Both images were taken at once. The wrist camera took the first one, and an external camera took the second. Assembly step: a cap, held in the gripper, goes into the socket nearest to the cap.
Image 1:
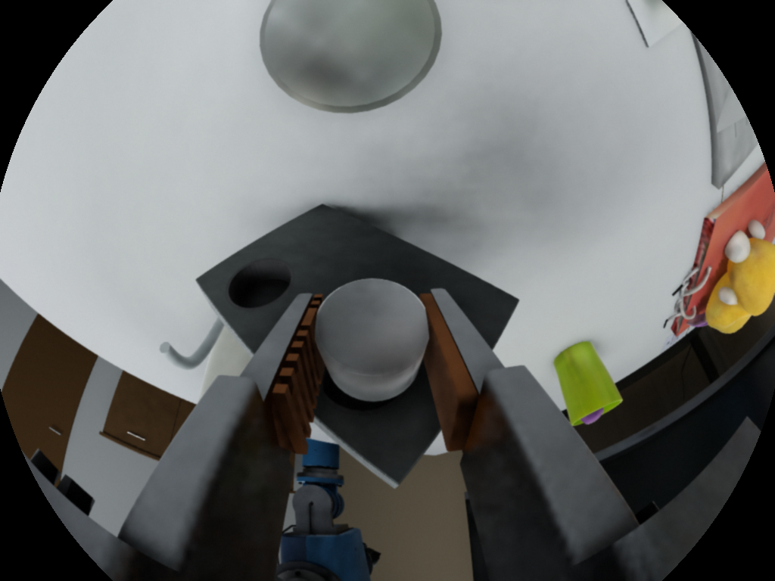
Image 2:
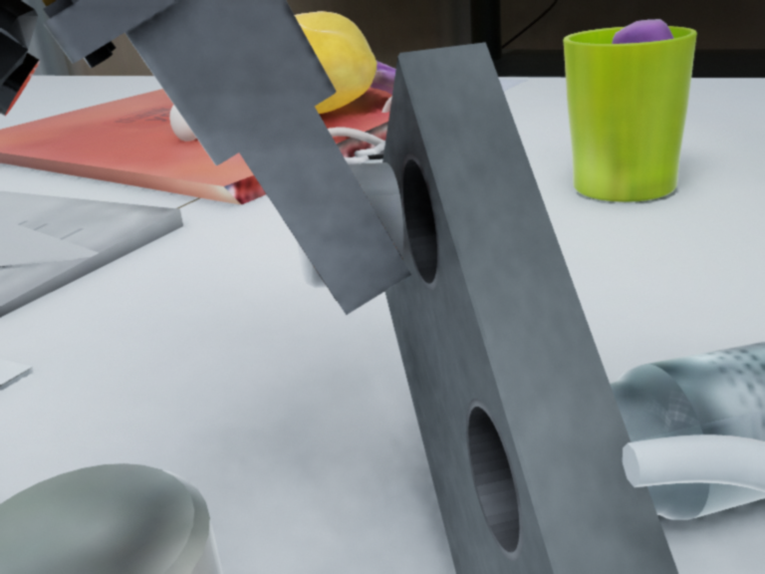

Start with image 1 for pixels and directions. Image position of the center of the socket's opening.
(362, 367)

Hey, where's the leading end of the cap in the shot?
(373, 356)

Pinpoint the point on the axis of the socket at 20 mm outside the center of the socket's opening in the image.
(358, 327)

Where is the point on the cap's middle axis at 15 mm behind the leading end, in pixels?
(371, 329)

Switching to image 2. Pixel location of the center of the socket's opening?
(419, 222)

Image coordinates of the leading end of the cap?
(388, 222)

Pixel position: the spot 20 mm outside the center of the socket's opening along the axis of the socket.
(327, 236)

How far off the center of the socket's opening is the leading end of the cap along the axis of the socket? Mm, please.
6.2 mm

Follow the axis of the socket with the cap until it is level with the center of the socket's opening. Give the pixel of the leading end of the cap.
(415, 218)

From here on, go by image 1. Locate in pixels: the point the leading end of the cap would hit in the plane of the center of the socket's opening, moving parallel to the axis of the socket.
(373, 366)

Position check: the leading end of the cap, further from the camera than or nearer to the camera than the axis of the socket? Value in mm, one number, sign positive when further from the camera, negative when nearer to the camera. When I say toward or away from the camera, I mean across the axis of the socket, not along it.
0.1

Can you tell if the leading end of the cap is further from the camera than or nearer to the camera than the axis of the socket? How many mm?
Further, 0.1 mm

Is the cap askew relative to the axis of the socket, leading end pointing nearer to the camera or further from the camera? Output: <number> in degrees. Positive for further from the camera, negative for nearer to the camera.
6

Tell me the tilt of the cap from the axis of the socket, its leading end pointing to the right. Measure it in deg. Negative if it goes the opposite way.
1

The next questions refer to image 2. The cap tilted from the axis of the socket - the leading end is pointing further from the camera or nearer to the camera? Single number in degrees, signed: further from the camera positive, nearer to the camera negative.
3

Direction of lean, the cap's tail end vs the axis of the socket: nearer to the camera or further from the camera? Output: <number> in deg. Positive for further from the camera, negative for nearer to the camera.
-3
